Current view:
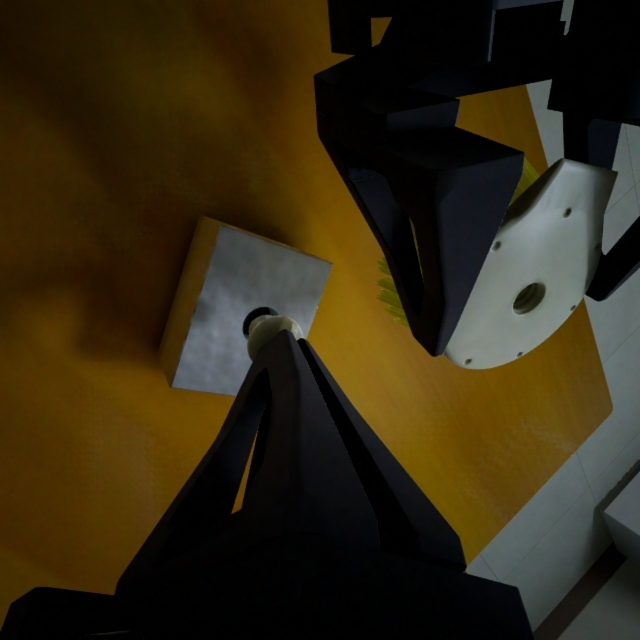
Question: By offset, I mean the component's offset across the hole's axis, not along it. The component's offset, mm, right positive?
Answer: -5.8 mm
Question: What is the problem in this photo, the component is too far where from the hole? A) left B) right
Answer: A
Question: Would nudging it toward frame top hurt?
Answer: Yes
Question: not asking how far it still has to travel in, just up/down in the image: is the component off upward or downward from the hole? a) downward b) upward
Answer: b
